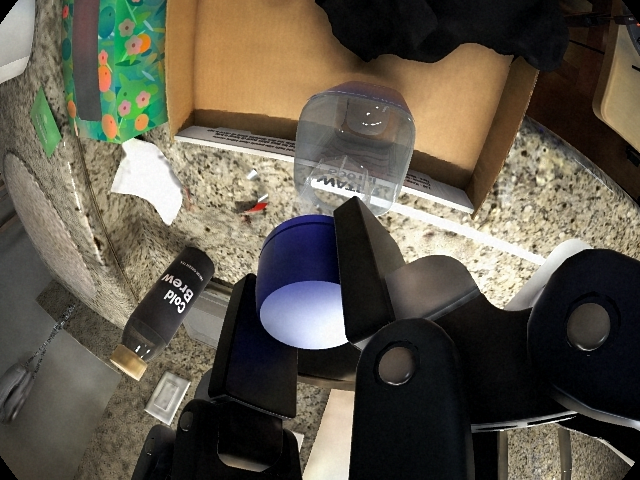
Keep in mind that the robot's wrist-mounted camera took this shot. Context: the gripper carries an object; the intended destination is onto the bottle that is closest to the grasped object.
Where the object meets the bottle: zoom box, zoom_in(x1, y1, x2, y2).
zoom_in(200, 80, 470, 350)
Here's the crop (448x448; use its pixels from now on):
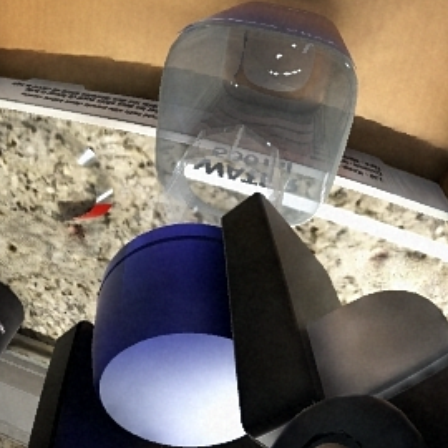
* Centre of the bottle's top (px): (219,208)
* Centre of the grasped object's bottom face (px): (190,300)
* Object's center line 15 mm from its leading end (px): (189,364)
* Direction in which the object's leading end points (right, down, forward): [-0.01, -0.57, 0.82]
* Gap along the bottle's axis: 25.1 mm
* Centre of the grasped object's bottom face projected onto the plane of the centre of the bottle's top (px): (218,223)
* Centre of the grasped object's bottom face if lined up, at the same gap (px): (191,284)

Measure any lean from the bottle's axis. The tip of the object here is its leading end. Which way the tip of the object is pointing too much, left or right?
It points too much to the left.

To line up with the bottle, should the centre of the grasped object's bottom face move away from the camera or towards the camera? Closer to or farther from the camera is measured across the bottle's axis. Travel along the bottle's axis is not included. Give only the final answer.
Towards

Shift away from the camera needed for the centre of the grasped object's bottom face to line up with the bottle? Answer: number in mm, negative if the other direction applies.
-3.6

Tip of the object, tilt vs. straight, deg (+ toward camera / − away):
-8°
